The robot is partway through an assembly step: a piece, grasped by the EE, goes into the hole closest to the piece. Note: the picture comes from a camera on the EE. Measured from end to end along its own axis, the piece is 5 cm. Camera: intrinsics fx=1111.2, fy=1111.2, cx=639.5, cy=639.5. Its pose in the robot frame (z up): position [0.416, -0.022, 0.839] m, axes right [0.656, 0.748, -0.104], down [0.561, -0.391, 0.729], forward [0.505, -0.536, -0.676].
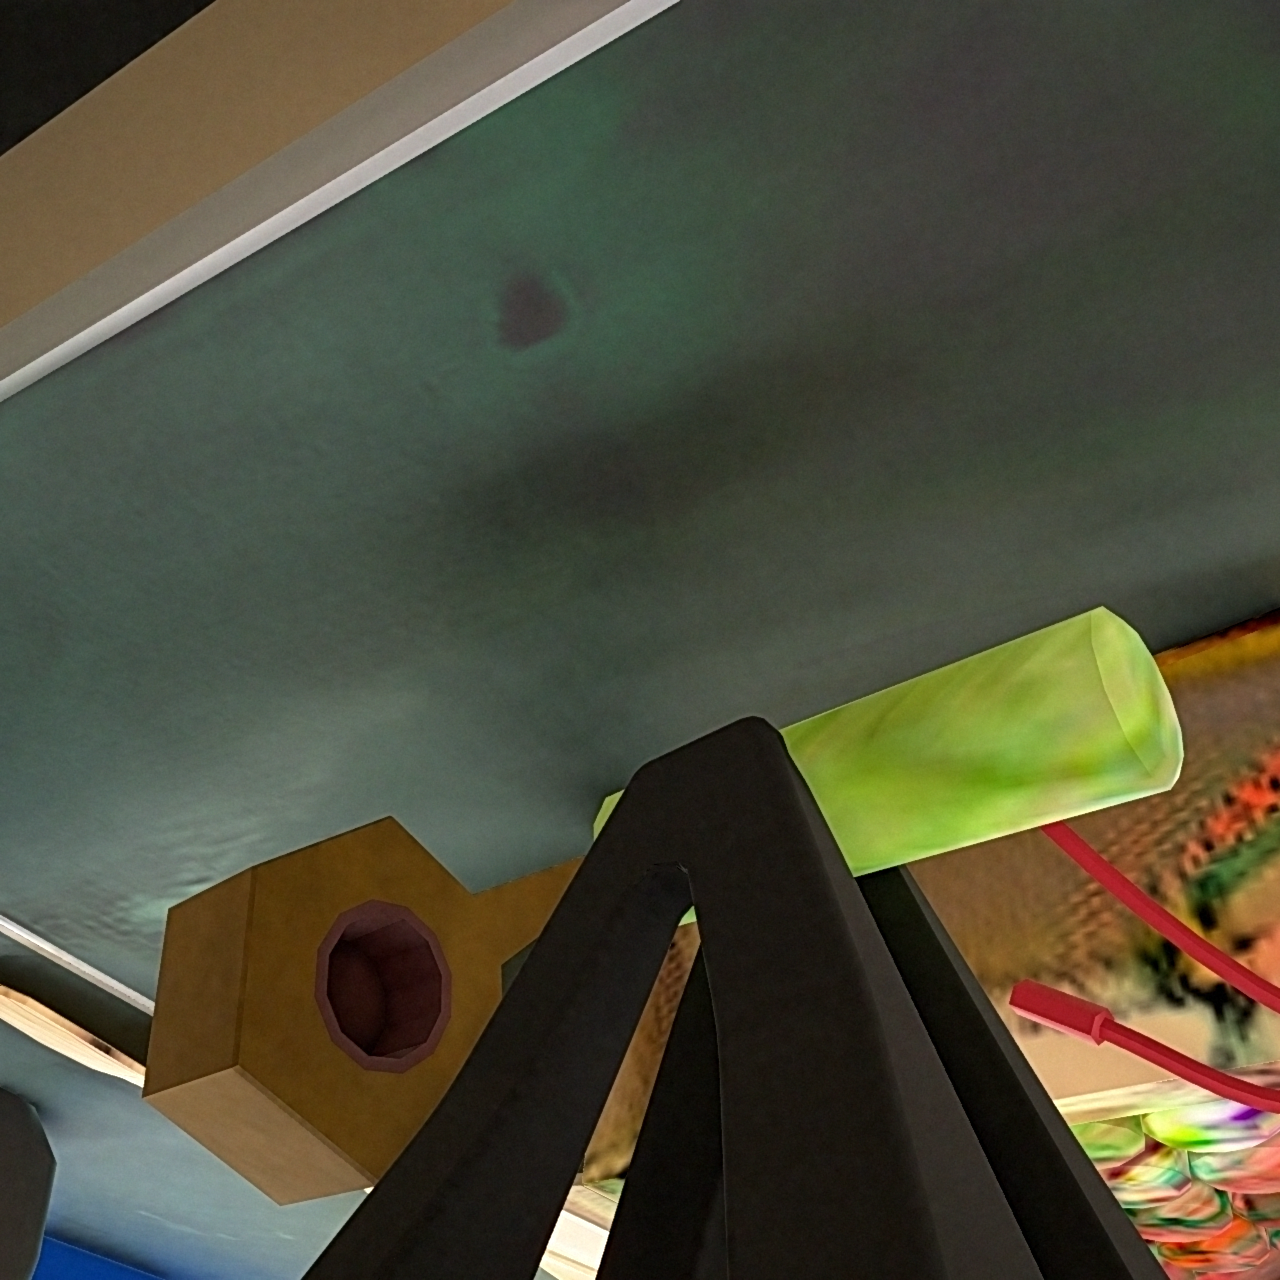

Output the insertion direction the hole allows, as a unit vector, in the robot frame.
[0.00, -1.00, 0.00]

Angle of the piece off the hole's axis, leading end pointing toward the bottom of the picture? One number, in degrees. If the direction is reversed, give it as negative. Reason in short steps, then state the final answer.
Leading end at (635, 860)
50 mm back along its center line: (1149, 690)
If it were straight, that would be at (1144, 666)
The difference has a component of 24.9 px toward the bottom of the picture
At about 14.11 px/mm, that's 24.9 / 14.11 = 1.8 mm
Its back end leans asin(1.8 / 50) = 2° that way, so its leading end points toward the top of the picture
So: -2

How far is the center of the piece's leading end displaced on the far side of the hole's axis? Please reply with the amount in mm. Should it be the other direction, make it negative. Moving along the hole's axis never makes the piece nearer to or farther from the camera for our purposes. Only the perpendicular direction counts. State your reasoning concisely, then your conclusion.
Leading end at (635, 860), hole at (387, 984)
Gap along the axis ≈ 32.1 mm
Pushed straight in, it lands at (423, 941)
Its miss has a component of 47.2 px to the far side
Scale that way ≈ 7.19 px/mm
Offset = 47.2 / 7.19 = 6.6 mm
So: +6.6

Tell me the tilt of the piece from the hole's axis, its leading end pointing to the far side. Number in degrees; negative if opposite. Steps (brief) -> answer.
Leading end at (635, 860)
50 mm back along its center line: (1149, 690)
If it were straight, that would be at (1144, 666)
The difference has a component of 5.0 px to the near side
At about 2.84 px/mm, that's 5.0 / 2.84 = 1.8 mm
Its back end leans asin(1.8 / 50) = 2° that way, so its leading end points to the far side
So: +2

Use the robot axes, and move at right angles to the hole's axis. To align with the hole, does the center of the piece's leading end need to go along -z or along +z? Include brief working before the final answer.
Move toward the bottom of the picture ≈ 2.9 mm, along [0.64, 0.00, 0.77]
Move to the far side ≈ -6.6 mm, along [0.77, 0.00, -0.64]
z: 2.9 × 0.77 + -6.6 × -0.64 = 6.5 mm
So: +z

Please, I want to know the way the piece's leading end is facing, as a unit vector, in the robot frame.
[0.00, -1.00, -0.05]

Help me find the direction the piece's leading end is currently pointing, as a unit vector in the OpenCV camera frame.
[-0.74, 0.36, 0.57]

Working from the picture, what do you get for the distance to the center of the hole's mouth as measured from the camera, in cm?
12.8 cm

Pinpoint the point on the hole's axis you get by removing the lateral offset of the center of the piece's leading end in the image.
(605, 905)
